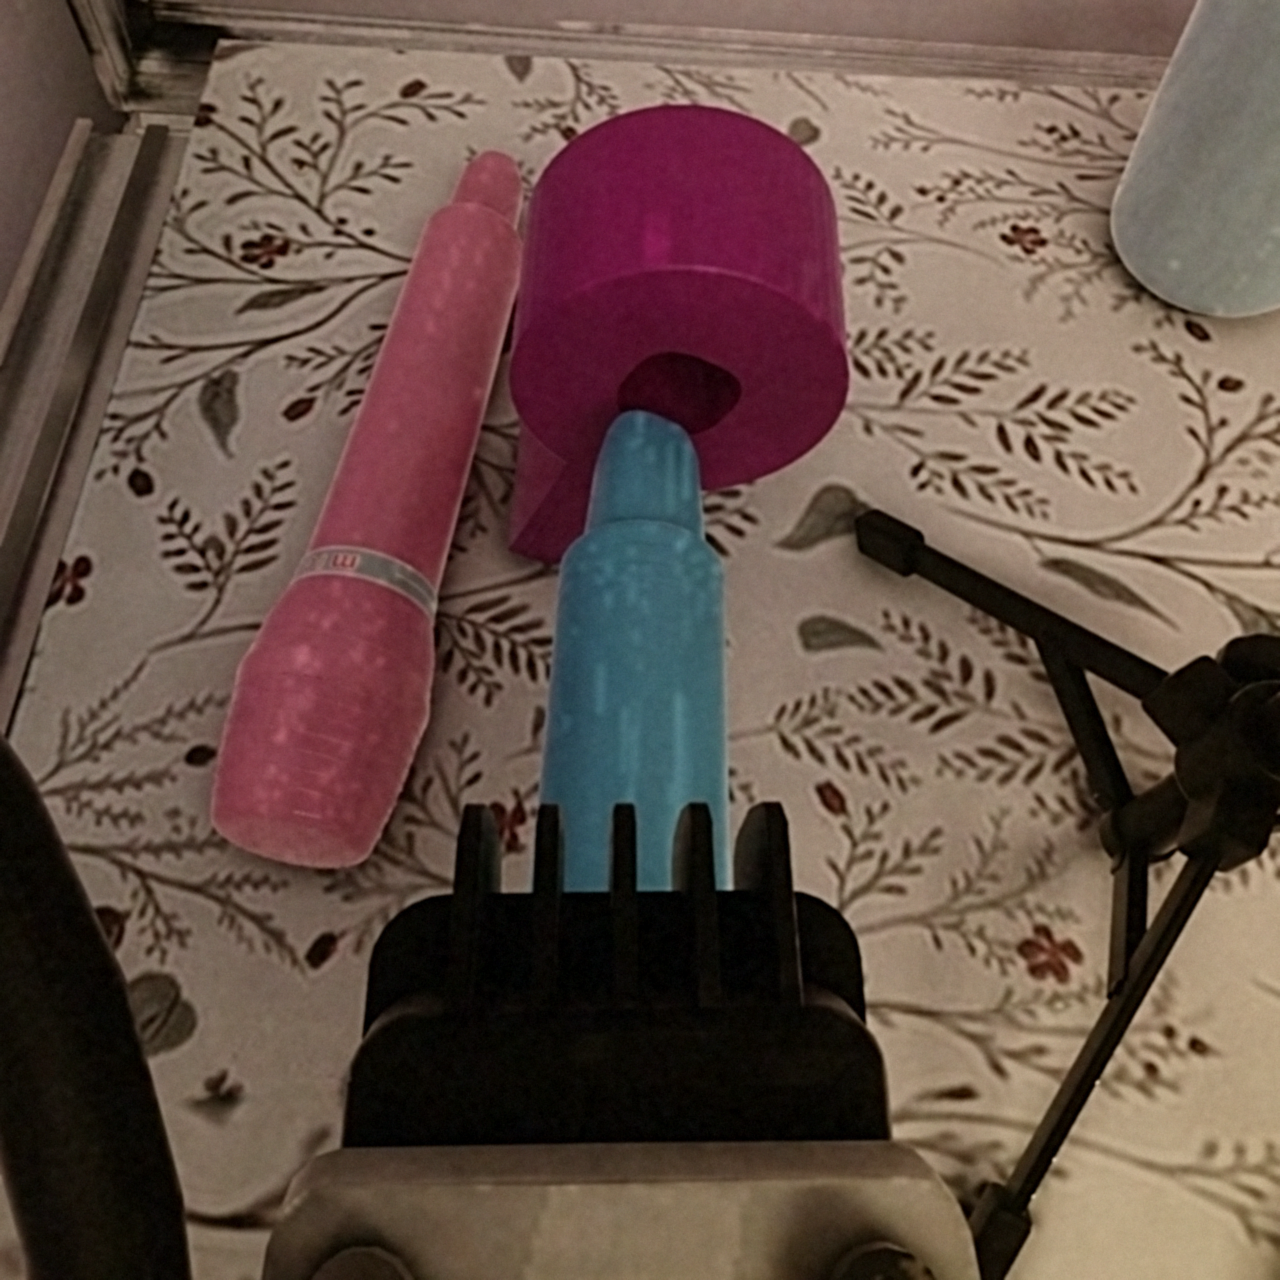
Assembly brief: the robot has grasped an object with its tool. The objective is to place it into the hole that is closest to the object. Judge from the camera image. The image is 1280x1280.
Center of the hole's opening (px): (678, 395)
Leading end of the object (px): (647, 435)
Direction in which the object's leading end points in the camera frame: [0.03, -0.85, 0.53]
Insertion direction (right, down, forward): [0.03, -0.89, 0.46]
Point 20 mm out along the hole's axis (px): (677, 468)
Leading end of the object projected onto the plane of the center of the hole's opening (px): (649, 380)
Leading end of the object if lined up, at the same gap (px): (677, 450)
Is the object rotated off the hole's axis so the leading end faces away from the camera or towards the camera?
Away
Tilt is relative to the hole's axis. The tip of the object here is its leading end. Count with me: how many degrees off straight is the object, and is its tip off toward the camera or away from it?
5 degrees, away from the camera.
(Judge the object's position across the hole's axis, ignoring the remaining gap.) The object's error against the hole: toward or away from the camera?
Toward
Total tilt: 5 degrees
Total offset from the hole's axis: 8.3 mm
